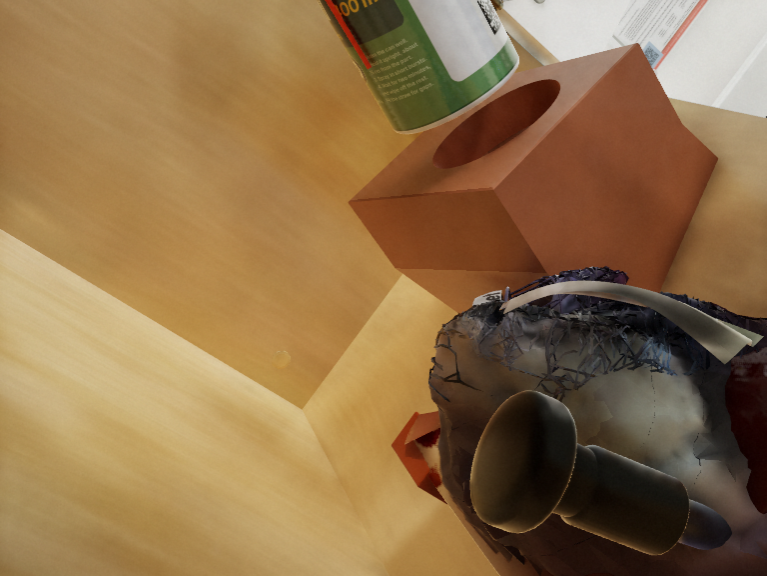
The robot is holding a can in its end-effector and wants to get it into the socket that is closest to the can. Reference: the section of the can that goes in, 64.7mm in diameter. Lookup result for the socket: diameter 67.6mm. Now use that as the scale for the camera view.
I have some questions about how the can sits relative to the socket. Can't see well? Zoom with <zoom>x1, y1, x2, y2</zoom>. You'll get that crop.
<zoom>350, 0, 640, 290</zoom>
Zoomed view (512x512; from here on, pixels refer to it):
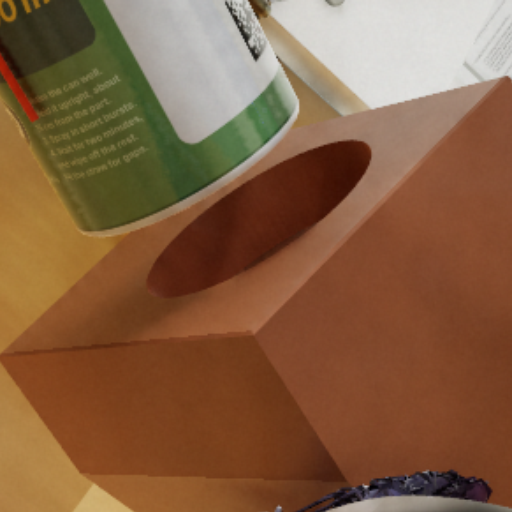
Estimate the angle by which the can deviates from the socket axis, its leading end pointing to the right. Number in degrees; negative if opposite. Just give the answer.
-3
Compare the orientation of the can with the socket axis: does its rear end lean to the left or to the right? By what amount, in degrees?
right, 3 deg
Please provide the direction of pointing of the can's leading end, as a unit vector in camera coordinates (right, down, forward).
[0.50, 0.77, 0.39]
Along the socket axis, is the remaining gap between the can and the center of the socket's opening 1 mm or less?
no
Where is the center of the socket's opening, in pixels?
[256, 217]
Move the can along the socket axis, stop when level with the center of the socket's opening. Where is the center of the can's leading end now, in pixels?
[230, 235]
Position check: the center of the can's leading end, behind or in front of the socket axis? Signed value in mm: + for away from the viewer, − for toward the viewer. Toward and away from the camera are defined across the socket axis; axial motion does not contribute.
-1
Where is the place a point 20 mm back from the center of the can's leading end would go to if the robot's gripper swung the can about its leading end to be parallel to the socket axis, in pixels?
[147, 104]
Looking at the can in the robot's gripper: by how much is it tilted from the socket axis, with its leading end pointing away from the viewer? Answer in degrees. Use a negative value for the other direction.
1
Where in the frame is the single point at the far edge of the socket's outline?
[236, 188]
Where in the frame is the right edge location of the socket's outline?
[367, 144]
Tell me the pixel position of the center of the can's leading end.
[188, 169]
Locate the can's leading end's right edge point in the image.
[298, 105]
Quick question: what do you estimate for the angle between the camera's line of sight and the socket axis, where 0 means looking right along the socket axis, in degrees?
73 deg
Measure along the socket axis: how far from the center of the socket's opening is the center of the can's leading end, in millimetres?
21 mm
